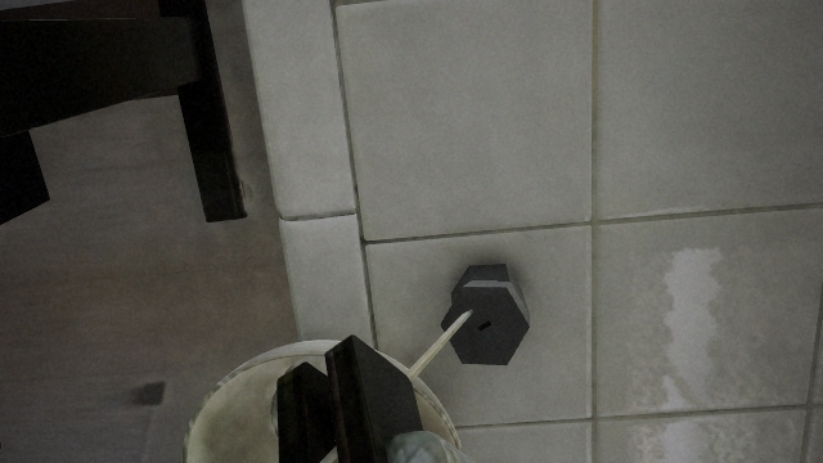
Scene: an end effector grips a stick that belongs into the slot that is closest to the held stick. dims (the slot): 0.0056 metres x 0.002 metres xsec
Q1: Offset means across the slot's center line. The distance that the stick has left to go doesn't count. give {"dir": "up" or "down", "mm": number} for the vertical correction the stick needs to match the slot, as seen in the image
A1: {"dir": "down", "mm": 6}
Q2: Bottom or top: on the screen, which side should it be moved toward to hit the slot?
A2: bottom
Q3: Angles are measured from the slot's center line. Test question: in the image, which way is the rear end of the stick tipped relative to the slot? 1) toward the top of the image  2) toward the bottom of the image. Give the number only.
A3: 2
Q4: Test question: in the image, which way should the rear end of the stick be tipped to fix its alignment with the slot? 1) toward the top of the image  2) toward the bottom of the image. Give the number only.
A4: 1
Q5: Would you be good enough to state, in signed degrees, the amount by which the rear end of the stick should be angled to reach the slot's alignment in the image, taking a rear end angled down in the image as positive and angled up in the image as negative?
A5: -3.8°
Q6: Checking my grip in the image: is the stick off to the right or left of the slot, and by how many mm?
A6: Left, 6 mm
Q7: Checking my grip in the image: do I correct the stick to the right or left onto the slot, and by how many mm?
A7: Right, 6 mm
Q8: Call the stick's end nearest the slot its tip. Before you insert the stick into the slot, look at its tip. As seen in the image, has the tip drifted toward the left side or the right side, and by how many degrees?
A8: The right side, 3.6 degrees
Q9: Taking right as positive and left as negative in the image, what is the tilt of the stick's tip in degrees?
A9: 3.6°
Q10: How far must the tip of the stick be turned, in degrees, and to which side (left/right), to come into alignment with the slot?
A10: 3.6 degrees, left
